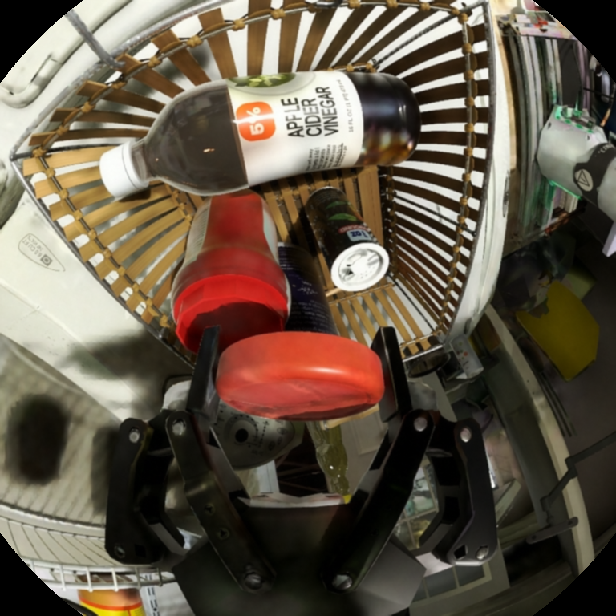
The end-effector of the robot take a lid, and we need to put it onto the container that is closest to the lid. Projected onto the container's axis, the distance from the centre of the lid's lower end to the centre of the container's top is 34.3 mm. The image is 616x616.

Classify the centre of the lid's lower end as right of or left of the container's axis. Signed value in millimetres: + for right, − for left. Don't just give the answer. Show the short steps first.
Leading end at (300, 373), container at (231, 334)
Gap along the axis ≈ 34.3 mm
Pushed straight on, it lands at (287, 309)
Its miss has a component of 59.0 px right
Scale that way ≈ 2.0 px/mm
Offset = 59.0 / 2.0 = 29.5 mm
Final answer: 29.5
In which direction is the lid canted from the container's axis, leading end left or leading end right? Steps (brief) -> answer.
Leading end at (300, 373)
10 mm back along its center line: (299, 396)
If it were straight, that would be at (304, 395)
The difference has a component of 4.8 px left
At about 2.57 px/mm, that's 4.8 / 2.57 = 1.9 mm
Its rear end leans asin(1.9 / 10) = 11° that way, so its leading end points right
Final answer: Right
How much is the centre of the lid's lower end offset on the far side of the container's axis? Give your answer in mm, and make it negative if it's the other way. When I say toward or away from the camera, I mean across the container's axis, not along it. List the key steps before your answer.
Leading end at (300, 373), container at (231, 334)
Gap along the axis ≈ 34.3 mm
Pushed straight on, it lands at (287, 309)
Its miss has a component of 20.0 px toward the camera
Scale that way ≈ 1.26 px/mm
Offset = 20.0 / 1.26 = 15.9 mm
Final answer: -15.9
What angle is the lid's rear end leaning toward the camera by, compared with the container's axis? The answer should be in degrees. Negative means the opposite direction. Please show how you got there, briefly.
Leading end at (300, 373)
10 mm back along its center line: (299, 396)
If it were straight, that would be at (304, 395)
The difference has a component of 0.8 px away from the camera
At about 1.01 px/mm, that's 0.8 / 1.01 = 0.8 mm
Its rear end leans asin(0.8 / 10) = 5° that way, so its leading end points toward the camera
Final answer: -5
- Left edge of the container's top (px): (178, 339)
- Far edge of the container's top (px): (237, 362)
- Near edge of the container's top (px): (222, 295)
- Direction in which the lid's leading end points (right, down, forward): [0.01, -0.79, 0.61]
